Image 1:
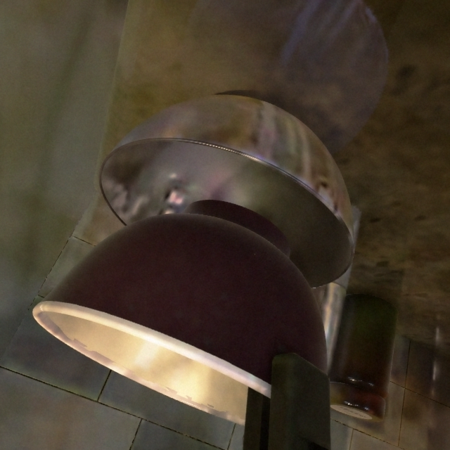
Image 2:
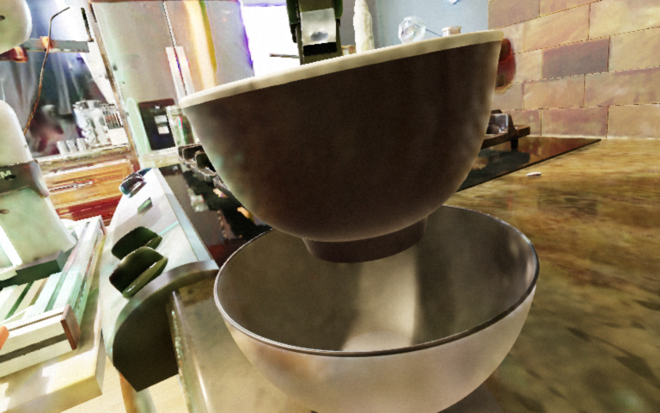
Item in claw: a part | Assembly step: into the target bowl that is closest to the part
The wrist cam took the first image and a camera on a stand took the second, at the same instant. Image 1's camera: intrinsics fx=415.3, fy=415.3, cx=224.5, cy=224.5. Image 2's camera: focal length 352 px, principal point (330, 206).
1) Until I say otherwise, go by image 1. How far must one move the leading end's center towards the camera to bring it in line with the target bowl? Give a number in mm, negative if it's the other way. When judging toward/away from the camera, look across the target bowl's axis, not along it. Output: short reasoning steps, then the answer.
Image 1: leading end at (235, 235), target bowl at (220, 231)
Image 2: leading end at (365, 233), target bowl at (366, 249)
Let g be the gap along the axis, d the offset away from image 1's camera, and s the offset to the right in image 1
s ≈ 7.2 mm
In image 1 it looks -0.5 mm out along the axis: 0.89 g + 0.45 d - 0.01 s = -0.5
In image 2 it looks 6.8 mm out along the axis: 0.91 g - 0.29 d + 0.3 s = 6.8
Solving: g = 2.9 mm, d = -6.8 mm
So: -6.8

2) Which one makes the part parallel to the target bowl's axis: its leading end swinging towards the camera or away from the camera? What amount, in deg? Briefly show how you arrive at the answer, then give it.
Leading end at (235, 235)
50 mm back along its center line: (191, 338)
If it were straight, that would be at (197, 341)
The difference has a component of 0.6 px towards the camera
At about 0.53 px/mm, that's 0.6 / 0.53 = 1.1 mm
Its back end leans asin(1.1 / 50) = 1° that way, so its leading end points away from the camera
So: Towards, 1°

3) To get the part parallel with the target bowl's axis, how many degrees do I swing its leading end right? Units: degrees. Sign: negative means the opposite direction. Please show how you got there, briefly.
Leading end at (235, 235)
50 mm back along its center line: (191, 338)
If it were straight, that would be at (197, 341)
The difference has a component of 6.7 px left
At about 2.52 px/mm, that's 6.7 / 2.52 = 2.7 mm
Its back end leans asin(2.7 / 50) = 3° that way, so its leading end points right
So: -3
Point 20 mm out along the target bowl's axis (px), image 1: (206, 268)
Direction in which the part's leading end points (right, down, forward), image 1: [0.35, -0.80, 0.48]
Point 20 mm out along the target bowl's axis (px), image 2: (360, 202)
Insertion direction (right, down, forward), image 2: [0.14, 0.94, 0.30]
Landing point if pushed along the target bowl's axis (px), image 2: (365, 239)
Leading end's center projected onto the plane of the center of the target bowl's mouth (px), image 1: (236, 230)
